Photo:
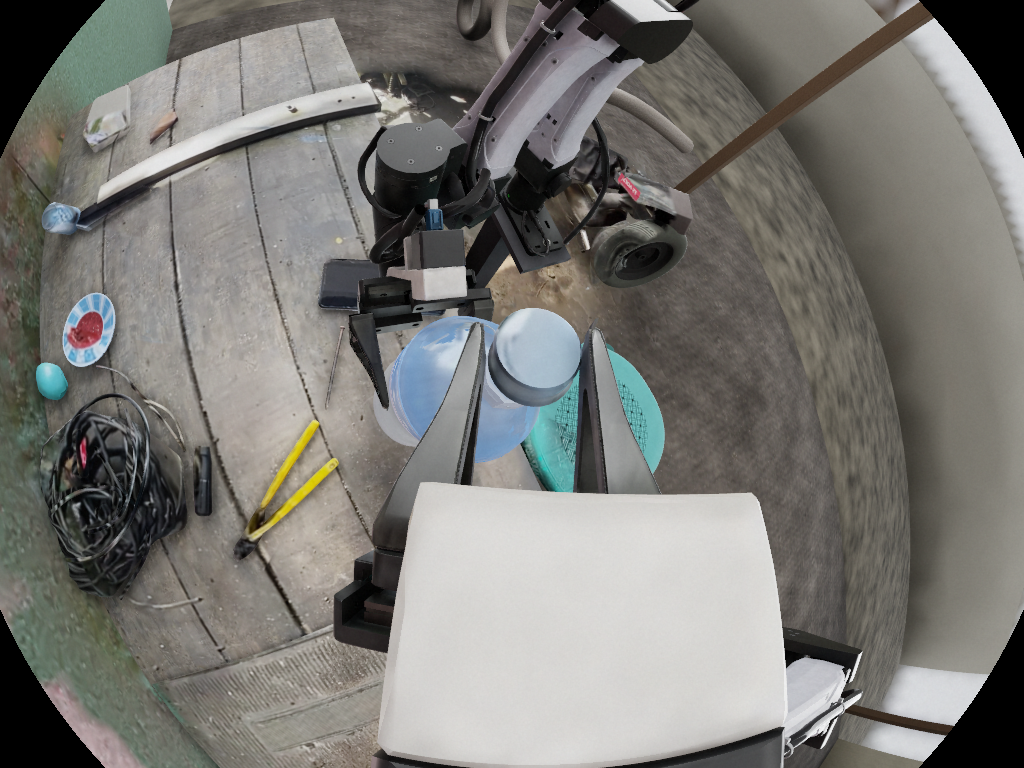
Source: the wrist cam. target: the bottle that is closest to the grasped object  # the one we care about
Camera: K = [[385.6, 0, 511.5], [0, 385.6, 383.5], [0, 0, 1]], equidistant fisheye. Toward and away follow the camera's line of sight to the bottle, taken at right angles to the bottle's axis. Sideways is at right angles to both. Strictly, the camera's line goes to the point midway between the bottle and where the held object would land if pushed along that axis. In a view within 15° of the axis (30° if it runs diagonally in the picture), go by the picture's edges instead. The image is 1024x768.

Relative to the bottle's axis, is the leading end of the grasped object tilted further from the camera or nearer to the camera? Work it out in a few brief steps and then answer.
Leading end at [531, 364]
20 mm back along its center line: [542, 346]
If it were straight, that would be at [554, 351]
The difference has a component of 7.5 px nearer to the camera
At about 2.55 px/mm, that's 7.5 / 2.55 = 2.9 mm
Its back end leans asin(2.9 / 20) = 8° that way, so its leading end points further from the camera
=> Further
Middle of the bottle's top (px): [517, 372]
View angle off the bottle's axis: 25°
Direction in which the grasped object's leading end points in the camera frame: [-0.14, 0.26, 0.96]
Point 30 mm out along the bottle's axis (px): [549, 353]
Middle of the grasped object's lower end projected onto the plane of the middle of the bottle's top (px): [518, 371]
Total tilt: 13°
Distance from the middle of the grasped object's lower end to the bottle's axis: 0.4 mm
